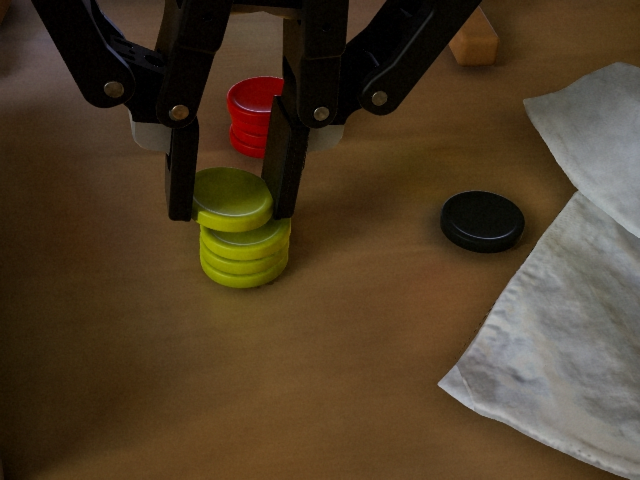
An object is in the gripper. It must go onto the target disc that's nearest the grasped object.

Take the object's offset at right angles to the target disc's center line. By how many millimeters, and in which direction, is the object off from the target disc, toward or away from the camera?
1.3 mm away from the camera

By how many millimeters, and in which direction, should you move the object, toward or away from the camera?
1.3 mm toward the camera
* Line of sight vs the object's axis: 54°
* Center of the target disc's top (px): [245, 219]
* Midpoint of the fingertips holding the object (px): [228, 205]
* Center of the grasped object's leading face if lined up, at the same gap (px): [244, 206]
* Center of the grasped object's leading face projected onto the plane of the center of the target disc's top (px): [228, 218]

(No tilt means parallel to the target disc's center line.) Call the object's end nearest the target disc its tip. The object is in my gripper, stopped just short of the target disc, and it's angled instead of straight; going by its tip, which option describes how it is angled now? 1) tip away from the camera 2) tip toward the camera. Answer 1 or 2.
2

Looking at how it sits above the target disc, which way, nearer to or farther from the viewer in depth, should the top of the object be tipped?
Toward the viewer

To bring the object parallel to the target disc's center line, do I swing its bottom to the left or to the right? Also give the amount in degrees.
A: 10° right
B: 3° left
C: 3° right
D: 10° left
A

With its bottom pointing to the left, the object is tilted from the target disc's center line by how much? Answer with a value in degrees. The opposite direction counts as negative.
+10

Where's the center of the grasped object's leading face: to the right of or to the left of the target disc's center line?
Left
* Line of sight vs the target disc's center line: 50°
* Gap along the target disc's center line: 5.9 mm
